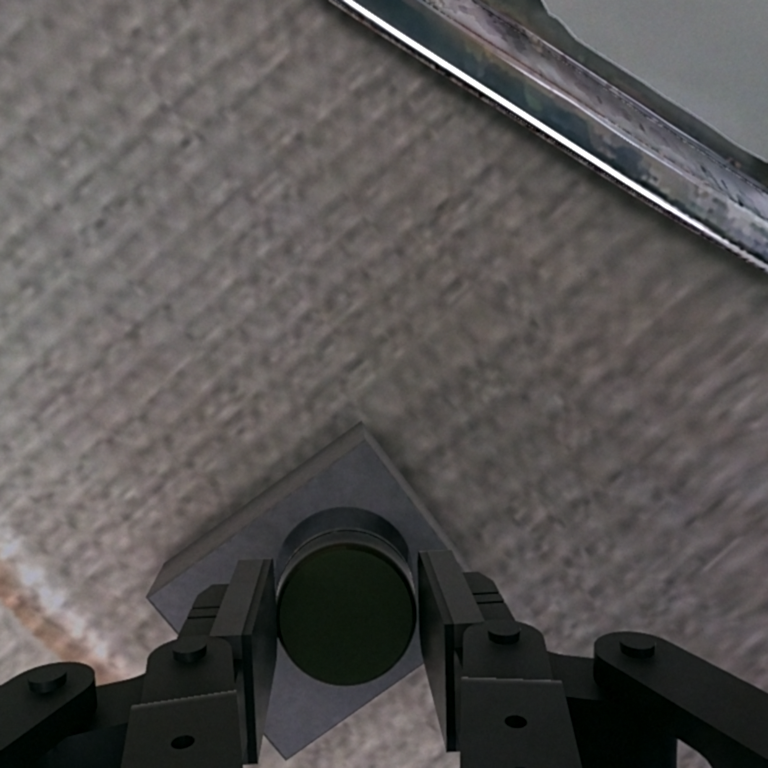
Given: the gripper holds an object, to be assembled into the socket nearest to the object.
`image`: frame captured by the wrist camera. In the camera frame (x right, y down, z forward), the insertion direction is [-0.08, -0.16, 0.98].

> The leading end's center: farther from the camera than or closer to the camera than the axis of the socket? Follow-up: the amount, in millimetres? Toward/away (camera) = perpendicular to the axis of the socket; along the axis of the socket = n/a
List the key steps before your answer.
Leading end at [346, 595], socket at [344, 572]
Gap along the axis ≈ 20.1 mm
Pushed straight in, it lands at [344, 561]
Its miss has a component of 11.7 px closer to the camera
Scale that way ≈ 3.64 px/mm
Offset = 11.7 / 3.64 = 3.2 mm
=> 3.2 mm closer
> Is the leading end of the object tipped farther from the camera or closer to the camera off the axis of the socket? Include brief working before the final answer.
Leading end at [346, 595]
10 mm back along its center line: [346, 606]
If it were straight, that would be at [347, 615]
The difference has a component of 8.4 px closer to the camera
At about 4.26 px/mm, that's 8.4 / 4.26 = 2.0 mm
Its rear end leans asin(2.0 / 10) = 12° that way, so its leading end points farther from the camera
=> farther
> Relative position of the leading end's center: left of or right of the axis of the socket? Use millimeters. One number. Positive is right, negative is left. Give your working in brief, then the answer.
Leading end at [346, 595], socket at [344, 572]
Gap along the axis ≈ 20.1 mm
Pushed straight in, it lands at [344, 561]
Its miss has a component of 0.7 px right
Scale that way ≈ 3.85 px/mm
Offset = 0.7 / 3.85 = 0.2 mm
=> +0.2
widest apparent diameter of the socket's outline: 138 px
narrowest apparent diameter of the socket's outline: 129 px
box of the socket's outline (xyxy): [275, 507, 412, 636]
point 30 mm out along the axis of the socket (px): [347, 628]
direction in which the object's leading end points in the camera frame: [-0.05, 0.04, 1.00]
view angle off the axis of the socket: 23°
